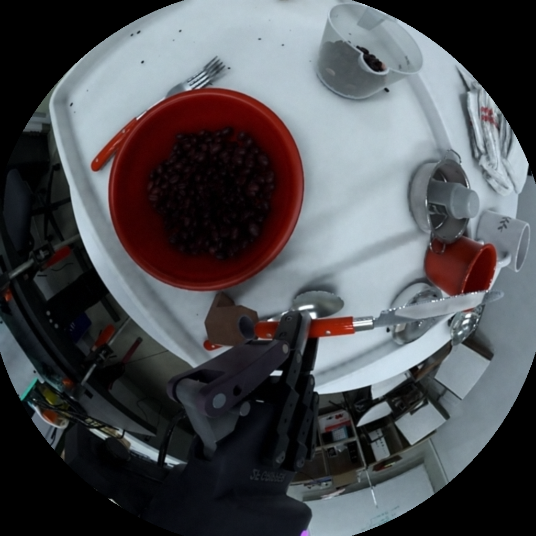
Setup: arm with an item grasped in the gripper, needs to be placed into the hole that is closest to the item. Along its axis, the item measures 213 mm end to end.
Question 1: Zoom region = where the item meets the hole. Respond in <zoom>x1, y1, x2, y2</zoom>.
<zoom>210, 250, 350, 390</zoom>
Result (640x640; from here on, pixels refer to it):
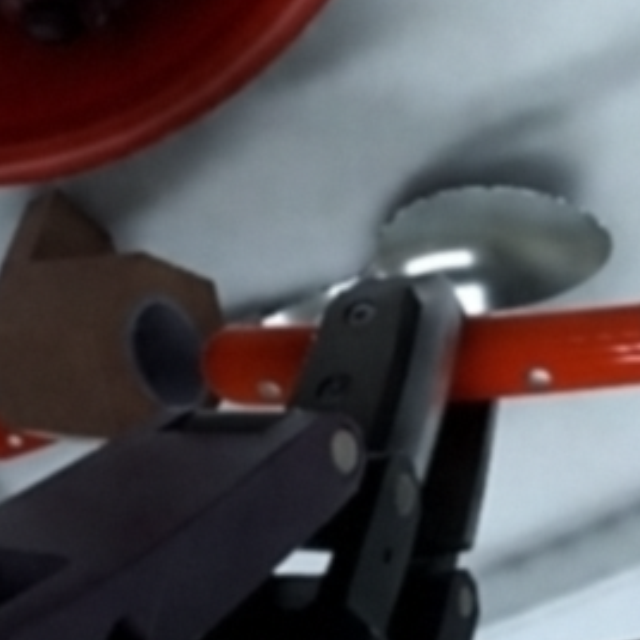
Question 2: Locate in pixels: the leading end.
(209, 367)
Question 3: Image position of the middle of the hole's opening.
(169, 356)
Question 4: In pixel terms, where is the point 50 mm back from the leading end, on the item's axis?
(446, 360)
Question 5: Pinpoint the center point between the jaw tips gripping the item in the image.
(424, 342)
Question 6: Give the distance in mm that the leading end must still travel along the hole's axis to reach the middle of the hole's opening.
2.6 mm
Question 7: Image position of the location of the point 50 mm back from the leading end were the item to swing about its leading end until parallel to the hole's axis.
(437, 361)
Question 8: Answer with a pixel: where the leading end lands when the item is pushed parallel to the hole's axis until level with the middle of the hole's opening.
(199, 367)
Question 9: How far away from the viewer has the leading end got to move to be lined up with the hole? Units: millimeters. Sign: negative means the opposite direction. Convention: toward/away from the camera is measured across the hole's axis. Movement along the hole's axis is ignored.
-8.6
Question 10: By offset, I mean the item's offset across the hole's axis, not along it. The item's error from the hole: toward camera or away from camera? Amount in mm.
Away from camera, 8.6 mm.
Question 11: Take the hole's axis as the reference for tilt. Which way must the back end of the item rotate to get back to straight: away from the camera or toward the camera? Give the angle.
Toward the camera, 4°
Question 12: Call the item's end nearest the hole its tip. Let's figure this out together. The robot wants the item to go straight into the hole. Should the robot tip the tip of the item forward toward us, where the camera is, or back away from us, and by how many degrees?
Back away from us, 4 degrees.
